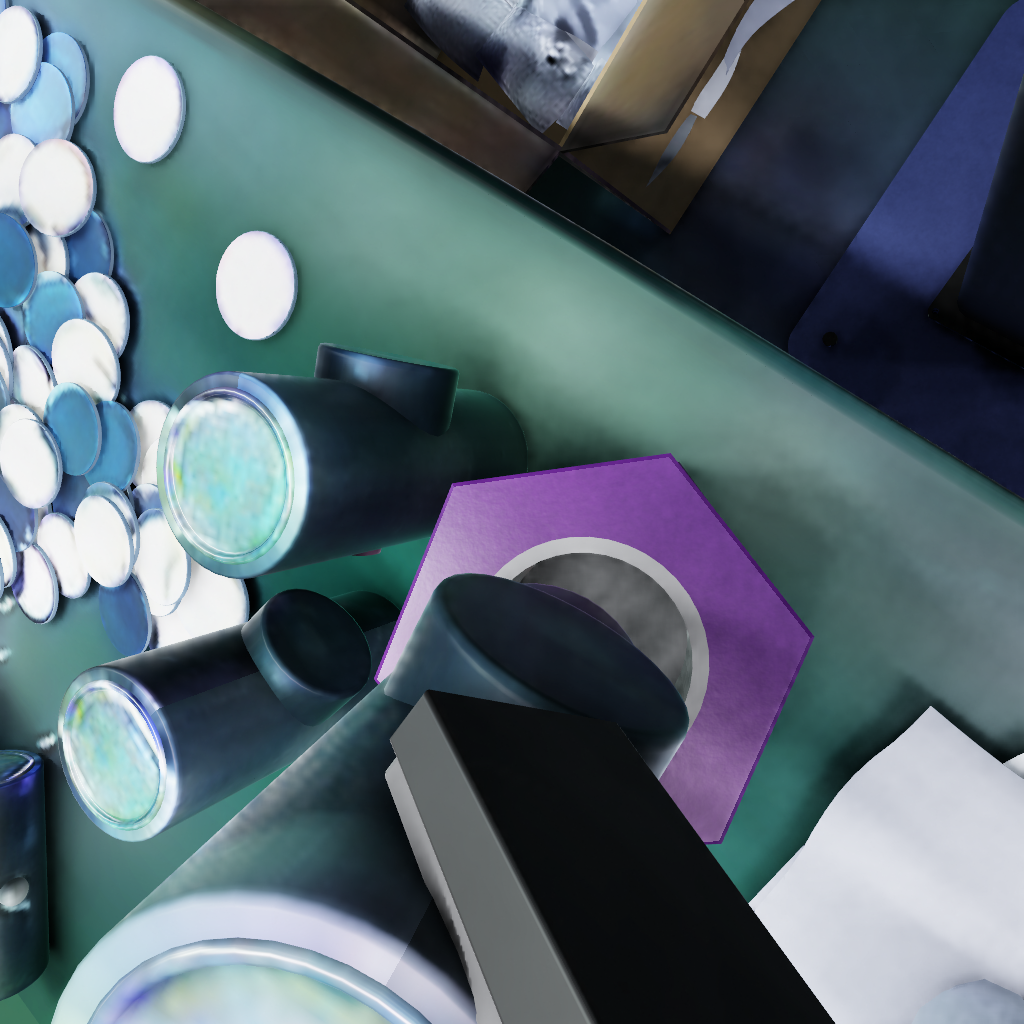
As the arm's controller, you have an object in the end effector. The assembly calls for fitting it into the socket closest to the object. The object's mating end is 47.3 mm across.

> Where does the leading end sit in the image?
(537,689)
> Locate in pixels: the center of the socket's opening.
(583,659)
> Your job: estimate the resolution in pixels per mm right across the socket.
4.4
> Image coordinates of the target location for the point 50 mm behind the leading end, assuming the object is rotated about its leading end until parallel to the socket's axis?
(489,766)
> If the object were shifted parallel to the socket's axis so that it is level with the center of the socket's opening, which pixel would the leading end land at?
(545,675)
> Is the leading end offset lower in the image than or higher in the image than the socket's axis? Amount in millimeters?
lower, 4.1 mm
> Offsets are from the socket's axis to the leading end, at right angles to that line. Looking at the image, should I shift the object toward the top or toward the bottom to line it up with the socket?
Shift it toward the top of the image.
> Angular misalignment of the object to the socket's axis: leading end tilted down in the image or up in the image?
up
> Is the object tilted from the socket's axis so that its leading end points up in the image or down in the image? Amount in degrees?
up, 7°
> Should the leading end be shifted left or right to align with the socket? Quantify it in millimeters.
right, 8.7 mm
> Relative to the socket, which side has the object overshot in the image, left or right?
Left
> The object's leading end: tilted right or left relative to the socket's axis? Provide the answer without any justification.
right
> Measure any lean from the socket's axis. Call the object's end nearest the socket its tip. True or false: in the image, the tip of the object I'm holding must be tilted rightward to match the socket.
False
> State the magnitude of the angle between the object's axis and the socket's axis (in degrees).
8°
